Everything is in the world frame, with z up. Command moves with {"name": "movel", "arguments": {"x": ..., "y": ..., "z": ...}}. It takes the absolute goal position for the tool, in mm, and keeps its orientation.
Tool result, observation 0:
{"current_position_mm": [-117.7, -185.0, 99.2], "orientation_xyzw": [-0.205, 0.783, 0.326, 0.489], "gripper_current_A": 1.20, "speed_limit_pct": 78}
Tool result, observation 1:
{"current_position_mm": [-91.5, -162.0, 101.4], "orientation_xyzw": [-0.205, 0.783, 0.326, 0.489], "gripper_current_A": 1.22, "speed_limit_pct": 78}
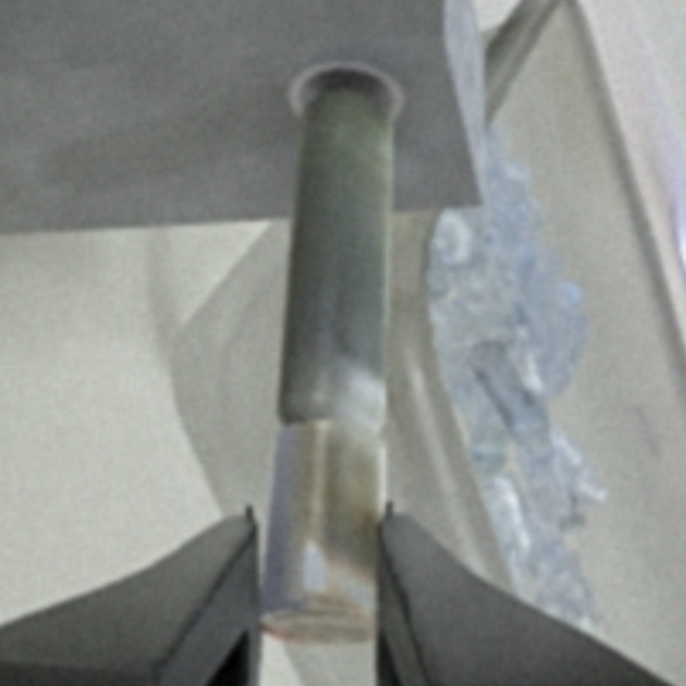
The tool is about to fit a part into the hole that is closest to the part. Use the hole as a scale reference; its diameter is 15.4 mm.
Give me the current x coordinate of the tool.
-91.5

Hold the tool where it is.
{"name": "movel", "arguments": {"x": -91.5, "y": -162.0, "z": 101.4}}

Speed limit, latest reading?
78%

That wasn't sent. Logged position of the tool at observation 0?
[-117.7, -185.0, 99.2]
